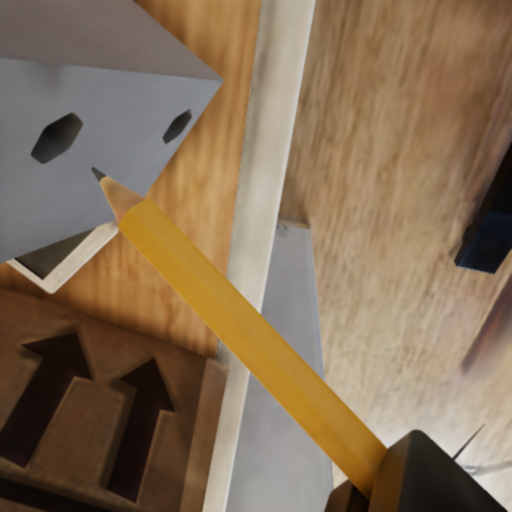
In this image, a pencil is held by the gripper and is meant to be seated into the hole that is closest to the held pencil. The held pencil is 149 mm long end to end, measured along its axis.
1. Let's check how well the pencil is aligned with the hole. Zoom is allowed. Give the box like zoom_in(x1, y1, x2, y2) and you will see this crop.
zoom_in(0, 60, 290, 350)
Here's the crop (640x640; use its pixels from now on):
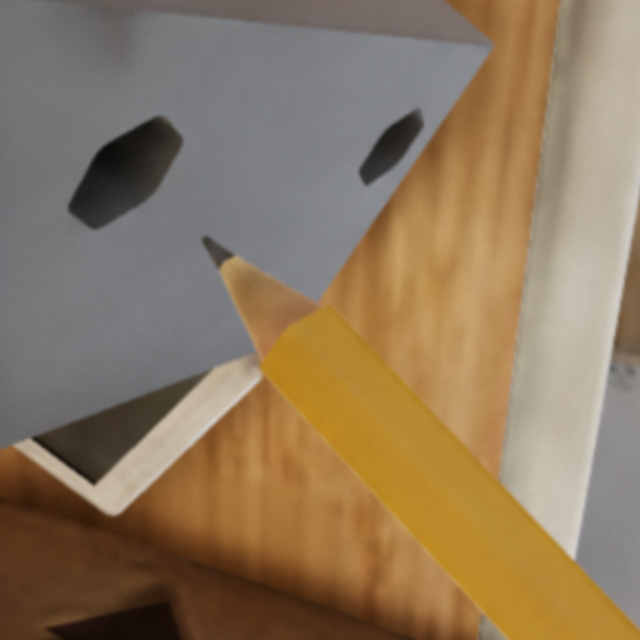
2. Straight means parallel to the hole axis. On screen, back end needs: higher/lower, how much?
Higher, 5°
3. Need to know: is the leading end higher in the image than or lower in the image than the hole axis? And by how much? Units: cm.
Higher, 0.02 cm
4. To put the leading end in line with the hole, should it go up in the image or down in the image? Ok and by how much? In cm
Down, 0.02 cm
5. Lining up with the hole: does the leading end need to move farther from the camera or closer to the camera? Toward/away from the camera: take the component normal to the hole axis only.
Farther
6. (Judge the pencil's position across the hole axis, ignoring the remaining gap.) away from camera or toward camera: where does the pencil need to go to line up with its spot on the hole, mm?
away from camera, 3.9 mm
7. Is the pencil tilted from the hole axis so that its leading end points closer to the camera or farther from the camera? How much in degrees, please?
Farther, 7 degrees
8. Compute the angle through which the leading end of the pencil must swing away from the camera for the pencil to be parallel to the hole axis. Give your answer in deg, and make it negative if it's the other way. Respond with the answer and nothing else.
-7
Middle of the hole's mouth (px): [127, 173]
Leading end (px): [203, 237]
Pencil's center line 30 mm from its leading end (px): [460, 513]
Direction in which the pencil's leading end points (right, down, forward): [-0.68, -0.71, 0.17]
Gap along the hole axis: 0.98 cm
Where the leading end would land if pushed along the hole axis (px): [112, 156]
